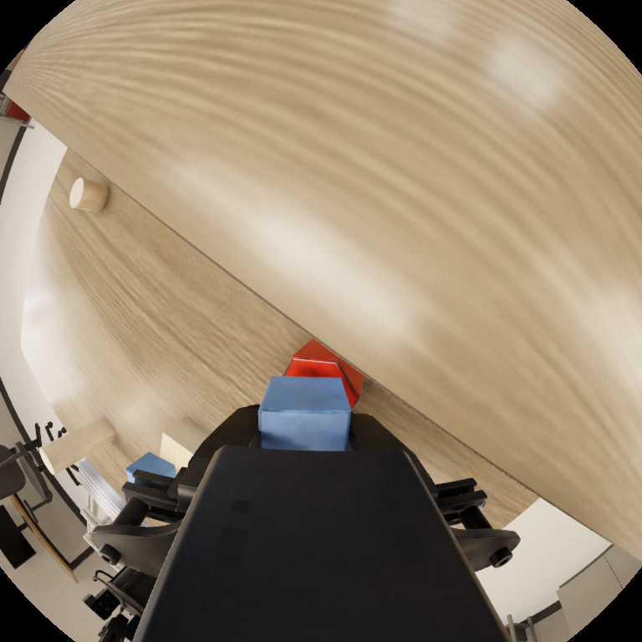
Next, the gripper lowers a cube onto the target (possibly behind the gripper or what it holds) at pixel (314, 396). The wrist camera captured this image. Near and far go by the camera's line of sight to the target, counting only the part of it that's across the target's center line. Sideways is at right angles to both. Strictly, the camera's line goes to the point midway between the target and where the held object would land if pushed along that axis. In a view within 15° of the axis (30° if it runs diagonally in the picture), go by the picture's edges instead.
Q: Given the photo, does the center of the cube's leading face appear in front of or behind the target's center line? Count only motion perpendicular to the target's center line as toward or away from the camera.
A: In front

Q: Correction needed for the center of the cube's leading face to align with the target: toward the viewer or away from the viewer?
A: Away
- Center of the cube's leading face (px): [304, 410]
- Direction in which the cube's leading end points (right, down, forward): [-0.05, -0.15, 0.99]
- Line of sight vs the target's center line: 27°
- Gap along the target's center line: 18.3 mm
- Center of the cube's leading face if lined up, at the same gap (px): [304, 413]
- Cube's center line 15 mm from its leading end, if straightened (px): [293, 427]
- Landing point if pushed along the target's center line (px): [314, 393]
